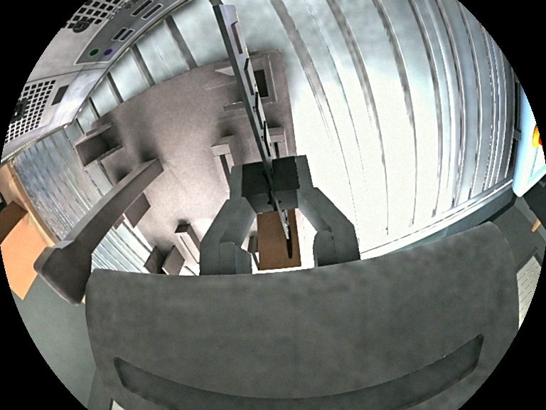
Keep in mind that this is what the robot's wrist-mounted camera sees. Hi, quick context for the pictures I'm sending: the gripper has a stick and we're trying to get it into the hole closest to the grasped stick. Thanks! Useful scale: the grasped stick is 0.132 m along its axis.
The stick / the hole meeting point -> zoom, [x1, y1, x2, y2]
[190, 80, 410, 300]
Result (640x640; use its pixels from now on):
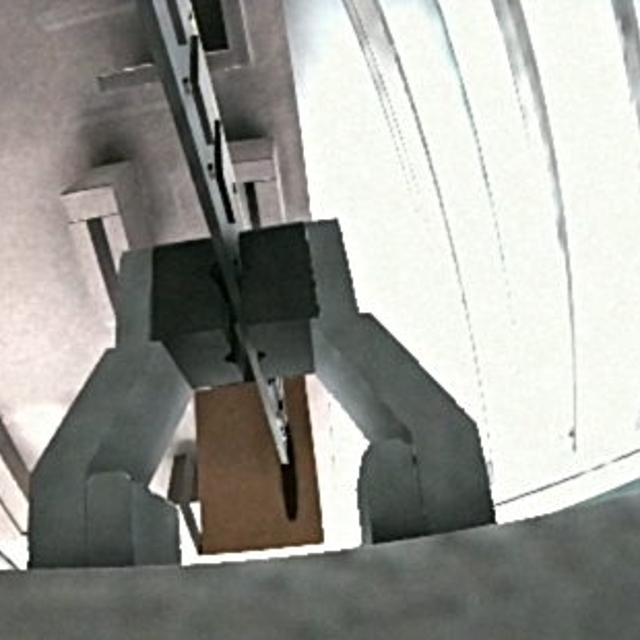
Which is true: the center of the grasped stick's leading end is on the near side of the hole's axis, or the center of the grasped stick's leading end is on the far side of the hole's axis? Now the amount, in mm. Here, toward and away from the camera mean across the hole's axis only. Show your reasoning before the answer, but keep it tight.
Leading end at [279, 408], hole at [285, 461]
Gap along the axis ≈ 7.1 mm
Pushed straight in, it lands at [282, 417]
Its miss has a component of 43.1 px to the far side
Scale that way ≈ 3.57 px/mm
Offset = 43.1 / 3.57 = 12.1 mm
Answer: Far side, 12.1 mm
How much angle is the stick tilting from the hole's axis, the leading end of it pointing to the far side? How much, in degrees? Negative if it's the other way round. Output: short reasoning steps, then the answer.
If it were straight, the stick would be seen about 21° from end-on
It's seen about 26° from end-on
Its tail end leans 26 - 21 = 5° to the far side, so its leading end points to the near side
Answer: -5
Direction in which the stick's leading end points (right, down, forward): [0.18, 0.49, 0.85]
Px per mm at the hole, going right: 3.8
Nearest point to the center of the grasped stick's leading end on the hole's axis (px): [283, 454]
